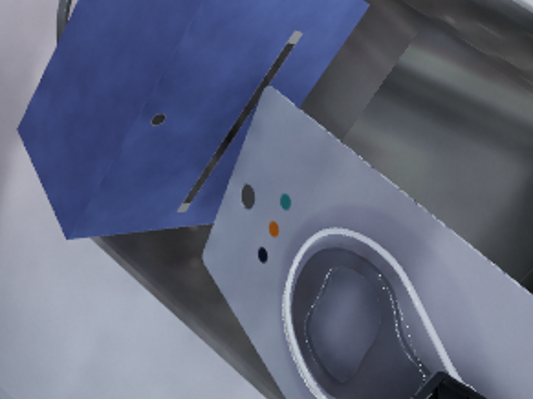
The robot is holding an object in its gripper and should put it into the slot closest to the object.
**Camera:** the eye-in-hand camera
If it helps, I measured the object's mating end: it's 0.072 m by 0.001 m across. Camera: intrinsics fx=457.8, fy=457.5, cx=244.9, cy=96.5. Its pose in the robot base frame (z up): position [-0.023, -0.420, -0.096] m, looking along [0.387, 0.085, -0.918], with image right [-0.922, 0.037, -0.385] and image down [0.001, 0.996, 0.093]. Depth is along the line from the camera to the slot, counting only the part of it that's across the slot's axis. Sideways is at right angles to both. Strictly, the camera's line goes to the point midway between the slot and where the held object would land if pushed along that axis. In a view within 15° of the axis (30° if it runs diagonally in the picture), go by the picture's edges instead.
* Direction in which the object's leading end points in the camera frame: [-0.50, -0.45, 0.74]
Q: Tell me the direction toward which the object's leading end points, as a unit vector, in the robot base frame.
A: [0.74, -0.41, -0.53]
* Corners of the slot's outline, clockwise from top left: (287, 42), (294, 44), (190, 203), (182, 203)
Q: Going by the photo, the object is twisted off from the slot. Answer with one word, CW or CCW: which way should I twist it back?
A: CW
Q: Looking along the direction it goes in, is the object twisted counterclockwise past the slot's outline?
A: Yes.
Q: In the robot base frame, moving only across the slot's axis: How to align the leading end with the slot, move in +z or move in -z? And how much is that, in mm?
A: -z, 7.2 mm
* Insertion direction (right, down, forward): [-0.57, -0.58, 0.58]
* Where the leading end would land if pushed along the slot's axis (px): (208, 147)
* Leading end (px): (231, 177)
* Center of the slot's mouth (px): (235, 128)
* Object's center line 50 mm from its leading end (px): (322, 288)
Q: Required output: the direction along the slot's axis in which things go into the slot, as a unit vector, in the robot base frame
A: [0.75, -0.55, -0.37]
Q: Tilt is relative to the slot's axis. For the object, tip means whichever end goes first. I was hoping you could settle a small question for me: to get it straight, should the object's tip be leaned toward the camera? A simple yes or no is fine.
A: Yes
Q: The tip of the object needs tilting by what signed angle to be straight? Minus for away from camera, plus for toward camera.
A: +13°
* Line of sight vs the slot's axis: 57°
